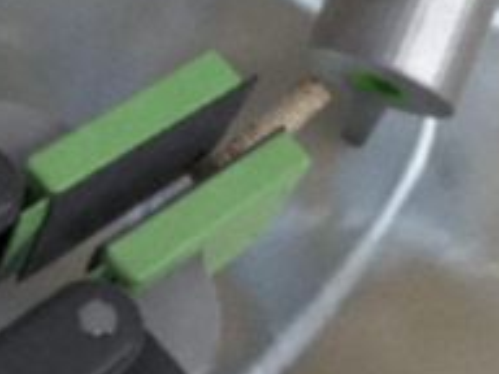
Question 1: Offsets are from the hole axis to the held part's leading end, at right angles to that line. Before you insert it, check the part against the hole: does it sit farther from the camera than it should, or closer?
Farther
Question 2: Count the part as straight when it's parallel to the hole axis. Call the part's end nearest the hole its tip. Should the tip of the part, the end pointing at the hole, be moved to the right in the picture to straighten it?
No
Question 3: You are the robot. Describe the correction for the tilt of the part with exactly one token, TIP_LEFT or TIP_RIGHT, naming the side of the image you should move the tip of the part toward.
TIP_LEFT
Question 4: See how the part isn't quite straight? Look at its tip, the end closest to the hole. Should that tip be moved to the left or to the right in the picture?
Left
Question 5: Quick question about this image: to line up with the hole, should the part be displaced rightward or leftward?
It should be displaced rightward.
